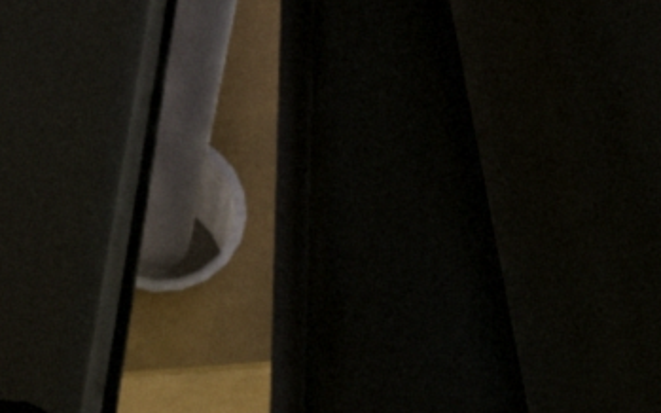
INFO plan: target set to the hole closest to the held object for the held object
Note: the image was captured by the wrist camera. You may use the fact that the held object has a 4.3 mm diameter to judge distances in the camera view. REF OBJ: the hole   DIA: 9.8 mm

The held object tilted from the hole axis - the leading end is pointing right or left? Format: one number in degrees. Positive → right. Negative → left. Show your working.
Leading end at [156, 237]
30 mm back along its center line: [188, 27]
If it were straight, that would be at [177, 37]
The difference has a component of 9.8 px right
At about 19.28 px/mm, that's 9.8 / 19.28 = 0.5 mm
Its back end leans asin(0.5 / 30) = 1° that way, so its leading end points left
Answer: -1

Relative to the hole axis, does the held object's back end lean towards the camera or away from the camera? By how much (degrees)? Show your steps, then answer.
Leading end at [156, 237]
30 mm back along its center line: [188, 27]
If it were straight, that would be at [177, 37]
The difference has a component of 12.1 px away from the camera
At about 17.34 px/mm, that's 12.1 / 17.34 = 0.7 mm
Its back end leans asin(0.7 / 30) = 1° that way, so its leading end points towards the camera
Answer: 1 deg away

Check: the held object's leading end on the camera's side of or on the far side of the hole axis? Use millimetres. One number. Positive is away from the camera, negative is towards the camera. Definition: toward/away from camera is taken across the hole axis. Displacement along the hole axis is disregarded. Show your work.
Leading end at [156, 237], hole at [160, 209]
Gap along the axis ≈ 0.9 mm
Pushed straight in, it lands at [156, 242]
Its miss has a component of 33.4 px towards the camera
Scale that way ≈ 14.29 px/mm
Offset = 33.4 / 14.29 = 2.3 mm
Answer: -2.3

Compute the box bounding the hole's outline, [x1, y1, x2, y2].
[84, 140, 234, 280]

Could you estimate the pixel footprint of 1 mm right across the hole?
15.2

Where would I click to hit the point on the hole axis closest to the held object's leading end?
[160, 204]

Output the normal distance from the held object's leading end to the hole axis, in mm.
2.3
